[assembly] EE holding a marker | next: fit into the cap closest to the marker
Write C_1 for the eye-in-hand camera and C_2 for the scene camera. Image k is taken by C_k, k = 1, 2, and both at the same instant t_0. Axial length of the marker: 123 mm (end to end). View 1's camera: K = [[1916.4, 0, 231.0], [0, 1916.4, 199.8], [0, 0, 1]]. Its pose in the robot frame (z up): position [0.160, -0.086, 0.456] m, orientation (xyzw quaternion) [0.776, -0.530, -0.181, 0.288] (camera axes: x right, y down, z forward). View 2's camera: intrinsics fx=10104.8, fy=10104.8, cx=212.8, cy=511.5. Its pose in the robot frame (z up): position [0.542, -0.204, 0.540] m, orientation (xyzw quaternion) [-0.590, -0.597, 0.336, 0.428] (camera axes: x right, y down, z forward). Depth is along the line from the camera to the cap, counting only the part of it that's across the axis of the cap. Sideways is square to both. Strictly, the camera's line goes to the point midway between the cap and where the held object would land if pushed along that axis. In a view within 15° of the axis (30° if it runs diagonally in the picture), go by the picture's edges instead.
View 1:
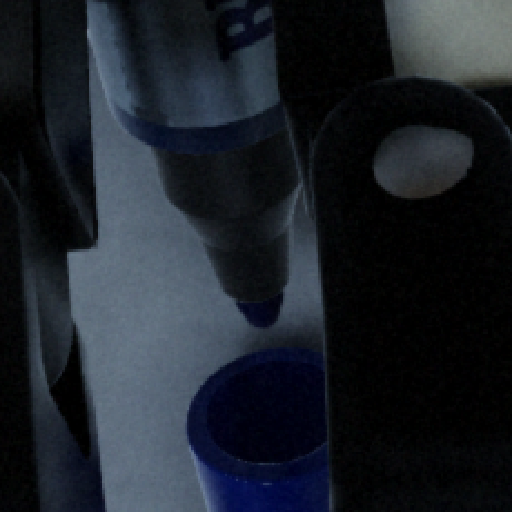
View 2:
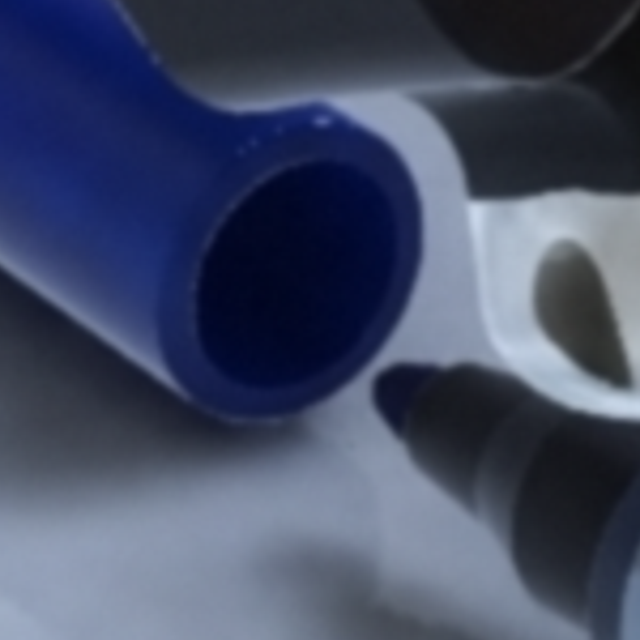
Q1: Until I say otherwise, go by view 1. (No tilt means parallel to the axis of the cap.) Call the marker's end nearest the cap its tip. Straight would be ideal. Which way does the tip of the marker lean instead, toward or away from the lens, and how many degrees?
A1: Away from the lens, 5°
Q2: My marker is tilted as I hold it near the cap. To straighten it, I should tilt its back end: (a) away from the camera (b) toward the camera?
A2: a
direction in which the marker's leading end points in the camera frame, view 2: [-0.56, -0.32, 0.76]
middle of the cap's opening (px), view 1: x=275, y=410
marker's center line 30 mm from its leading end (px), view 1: x=216, y=89
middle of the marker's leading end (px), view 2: x=380, y=381
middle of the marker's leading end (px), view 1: x=264, y=324
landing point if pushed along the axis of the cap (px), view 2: x=283, y=316
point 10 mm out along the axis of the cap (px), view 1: x=259, y=337
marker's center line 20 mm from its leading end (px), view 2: x=600, y=501
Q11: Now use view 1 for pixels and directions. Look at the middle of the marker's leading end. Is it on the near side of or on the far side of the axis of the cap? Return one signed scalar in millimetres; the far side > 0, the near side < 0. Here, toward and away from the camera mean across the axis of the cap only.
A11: +2.3
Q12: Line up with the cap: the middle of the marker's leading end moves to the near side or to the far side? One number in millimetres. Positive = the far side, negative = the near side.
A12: -2.3
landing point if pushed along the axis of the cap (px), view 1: x=279, y=392
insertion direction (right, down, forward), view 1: [0.16, 0.75, 0.64]
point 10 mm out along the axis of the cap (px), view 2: x=402, y=345
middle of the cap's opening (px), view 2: x=295, y=274
